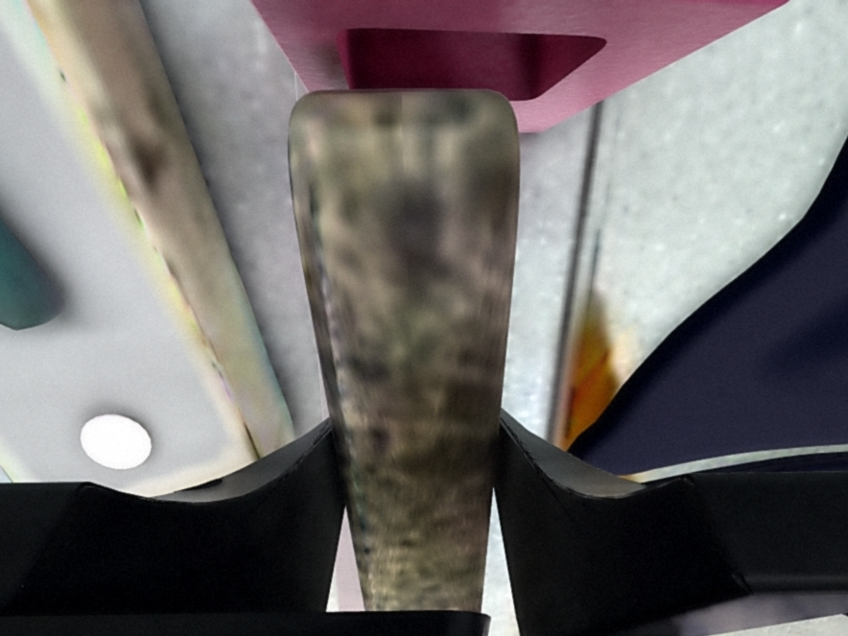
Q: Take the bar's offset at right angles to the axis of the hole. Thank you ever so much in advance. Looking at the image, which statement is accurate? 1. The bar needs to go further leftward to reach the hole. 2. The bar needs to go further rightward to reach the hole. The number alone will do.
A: 2
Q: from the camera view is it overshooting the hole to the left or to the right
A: to the left
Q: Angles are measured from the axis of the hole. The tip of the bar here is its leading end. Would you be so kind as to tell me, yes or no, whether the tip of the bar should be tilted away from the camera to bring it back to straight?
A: Yes
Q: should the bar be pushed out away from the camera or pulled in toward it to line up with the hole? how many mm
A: pushed out away from the camera, 2.5 mm
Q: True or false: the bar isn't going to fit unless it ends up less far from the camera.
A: False
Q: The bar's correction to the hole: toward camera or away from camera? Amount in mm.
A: Away from camera, 2.5 mm.
